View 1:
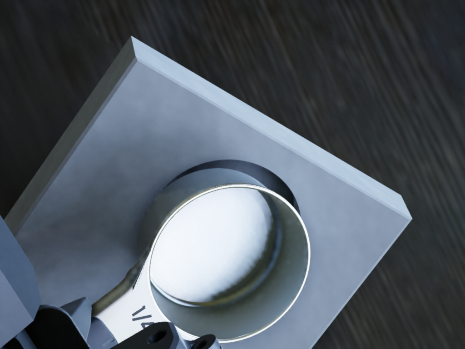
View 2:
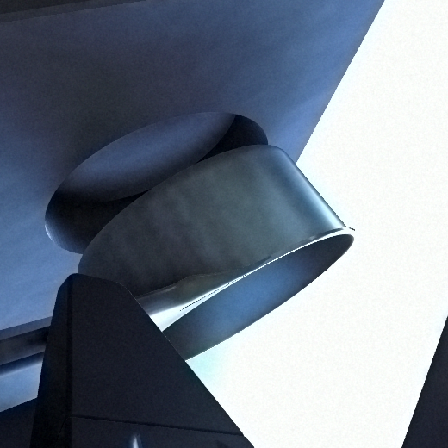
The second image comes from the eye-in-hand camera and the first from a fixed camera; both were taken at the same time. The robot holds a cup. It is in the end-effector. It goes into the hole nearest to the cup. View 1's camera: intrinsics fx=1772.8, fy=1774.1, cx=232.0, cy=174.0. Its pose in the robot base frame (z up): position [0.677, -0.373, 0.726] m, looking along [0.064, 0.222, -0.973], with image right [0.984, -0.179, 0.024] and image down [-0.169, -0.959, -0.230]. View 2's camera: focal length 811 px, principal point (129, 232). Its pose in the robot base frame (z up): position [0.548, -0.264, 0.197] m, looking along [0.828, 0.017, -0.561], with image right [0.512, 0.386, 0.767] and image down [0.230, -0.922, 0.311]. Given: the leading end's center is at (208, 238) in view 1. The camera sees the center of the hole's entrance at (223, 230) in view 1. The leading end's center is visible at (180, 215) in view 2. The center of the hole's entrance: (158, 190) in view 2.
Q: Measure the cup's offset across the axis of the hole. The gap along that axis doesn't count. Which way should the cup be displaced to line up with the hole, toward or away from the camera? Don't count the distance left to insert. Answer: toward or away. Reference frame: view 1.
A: away
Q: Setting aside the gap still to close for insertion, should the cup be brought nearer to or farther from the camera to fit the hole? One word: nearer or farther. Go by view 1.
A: farther
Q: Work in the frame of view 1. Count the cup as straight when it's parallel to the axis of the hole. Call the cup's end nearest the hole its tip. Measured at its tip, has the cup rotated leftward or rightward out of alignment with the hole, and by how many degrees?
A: Leftward, 11°
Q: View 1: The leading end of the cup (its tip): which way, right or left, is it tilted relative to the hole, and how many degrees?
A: Left, 11°
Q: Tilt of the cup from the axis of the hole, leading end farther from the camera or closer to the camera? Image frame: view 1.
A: farther
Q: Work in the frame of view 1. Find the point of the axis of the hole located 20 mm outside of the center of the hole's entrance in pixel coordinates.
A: (230, 256)
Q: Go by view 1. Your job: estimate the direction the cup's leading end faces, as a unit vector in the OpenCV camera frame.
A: [-0.30, -0.33, 0.89]
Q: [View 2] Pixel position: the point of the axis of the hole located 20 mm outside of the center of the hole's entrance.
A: (189, 260)
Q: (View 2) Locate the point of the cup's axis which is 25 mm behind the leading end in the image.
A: (237, 308)
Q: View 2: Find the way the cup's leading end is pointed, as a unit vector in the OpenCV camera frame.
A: [-0.48, -0.82, 0.31]
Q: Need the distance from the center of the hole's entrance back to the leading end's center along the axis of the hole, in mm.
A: 12.1 mm
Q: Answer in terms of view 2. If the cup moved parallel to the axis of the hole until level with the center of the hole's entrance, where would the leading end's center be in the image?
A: (160, 172)
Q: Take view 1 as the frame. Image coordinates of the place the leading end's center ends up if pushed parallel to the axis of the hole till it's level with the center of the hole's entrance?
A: (204, 222)
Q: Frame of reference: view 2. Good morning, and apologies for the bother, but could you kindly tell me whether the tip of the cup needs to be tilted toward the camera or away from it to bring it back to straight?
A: Away
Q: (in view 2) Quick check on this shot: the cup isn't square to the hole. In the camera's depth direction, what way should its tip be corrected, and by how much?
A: Away from the camera, 8°
